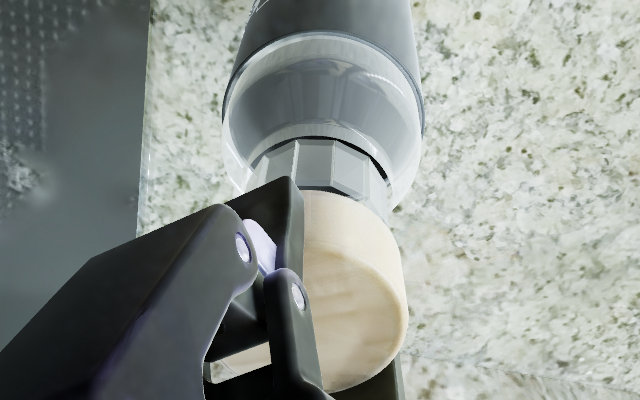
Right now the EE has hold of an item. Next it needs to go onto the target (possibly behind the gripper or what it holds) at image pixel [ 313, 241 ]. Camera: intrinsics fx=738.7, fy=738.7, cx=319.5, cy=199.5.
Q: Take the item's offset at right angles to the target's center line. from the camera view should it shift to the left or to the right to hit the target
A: to the right

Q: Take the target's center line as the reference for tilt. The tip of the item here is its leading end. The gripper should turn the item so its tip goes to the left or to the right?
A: So the tip goes to the right.

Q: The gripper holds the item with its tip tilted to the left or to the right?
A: The tip is tilted to the left.

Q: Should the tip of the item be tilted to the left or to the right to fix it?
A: The tip should be tilted to the right.

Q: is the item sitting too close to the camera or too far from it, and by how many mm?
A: too close to the camera, 3.4 mm

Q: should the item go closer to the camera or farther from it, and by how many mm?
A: farther from the camera, 3.4 mm

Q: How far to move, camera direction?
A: 3.4 mm away from the camera.

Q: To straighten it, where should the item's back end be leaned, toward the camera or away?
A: It should be leaned away from the camera.

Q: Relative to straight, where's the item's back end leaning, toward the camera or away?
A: It's leaning toward the camera.

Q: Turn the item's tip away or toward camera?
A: toward
